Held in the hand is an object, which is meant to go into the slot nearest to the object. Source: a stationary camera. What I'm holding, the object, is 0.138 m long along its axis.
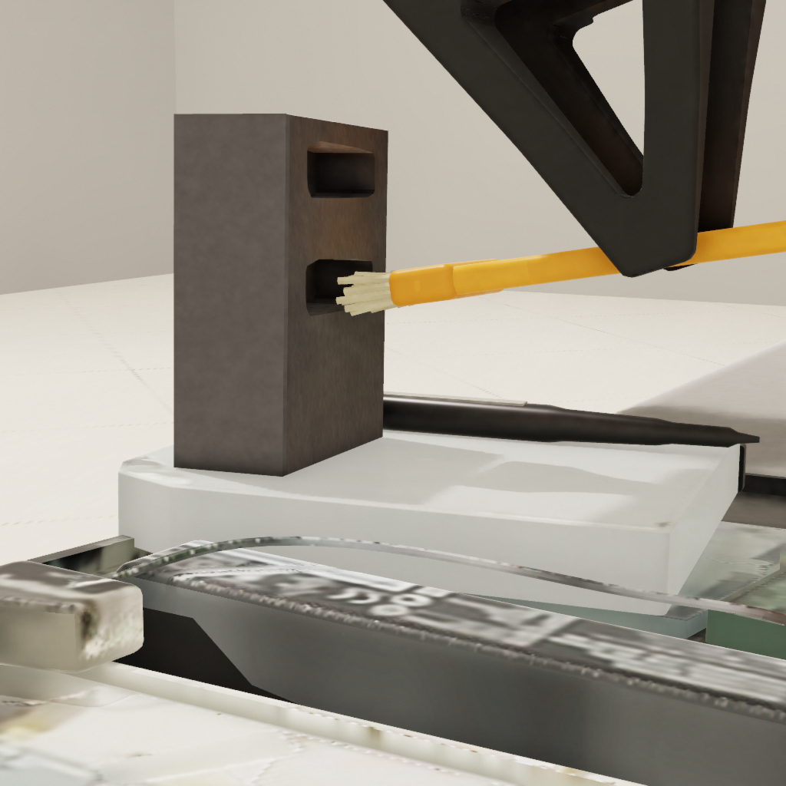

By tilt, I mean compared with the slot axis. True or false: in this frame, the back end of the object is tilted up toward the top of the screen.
True

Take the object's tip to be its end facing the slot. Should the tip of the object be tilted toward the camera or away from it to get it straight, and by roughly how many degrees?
Toward the camera, 6°

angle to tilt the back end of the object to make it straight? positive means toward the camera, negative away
-6°

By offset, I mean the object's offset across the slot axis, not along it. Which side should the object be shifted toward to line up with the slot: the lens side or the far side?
the lens side

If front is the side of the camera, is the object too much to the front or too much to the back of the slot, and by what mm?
Too much to the back, 2 mm.

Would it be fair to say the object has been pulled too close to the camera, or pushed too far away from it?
pushed

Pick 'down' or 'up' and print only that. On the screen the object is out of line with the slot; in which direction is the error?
down

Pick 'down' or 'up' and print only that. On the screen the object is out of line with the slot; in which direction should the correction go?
up
